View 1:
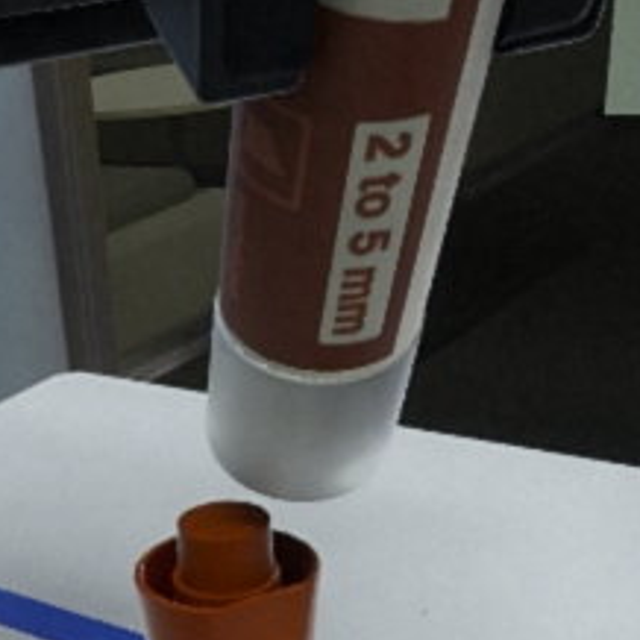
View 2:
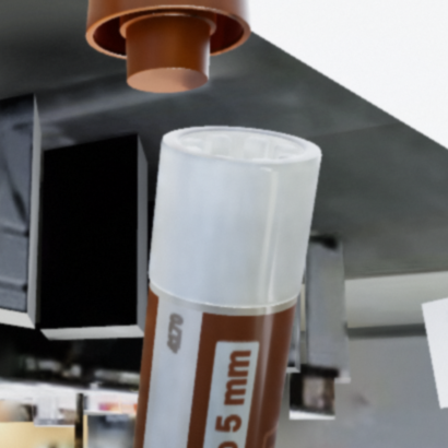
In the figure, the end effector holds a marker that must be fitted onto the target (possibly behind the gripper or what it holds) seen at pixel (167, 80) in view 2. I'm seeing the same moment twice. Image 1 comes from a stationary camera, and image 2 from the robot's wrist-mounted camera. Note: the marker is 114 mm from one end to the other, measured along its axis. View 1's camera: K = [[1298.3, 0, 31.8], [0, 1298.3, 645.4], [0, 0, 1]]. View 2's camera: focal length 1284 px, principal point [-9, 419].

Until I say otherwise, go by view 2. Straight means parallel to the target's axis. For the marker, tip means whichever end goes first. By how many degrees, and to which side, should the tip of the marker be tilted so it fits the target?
6.1° to the left

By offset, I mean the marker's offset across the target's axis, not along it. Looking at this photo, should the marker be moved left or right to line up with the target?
It should be moved left.

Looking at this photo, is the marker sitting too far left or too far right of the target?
It's sitting too far right.

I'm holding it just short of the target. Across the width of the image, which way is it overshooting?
To the right.

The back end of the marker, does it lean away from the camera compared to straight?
Yes
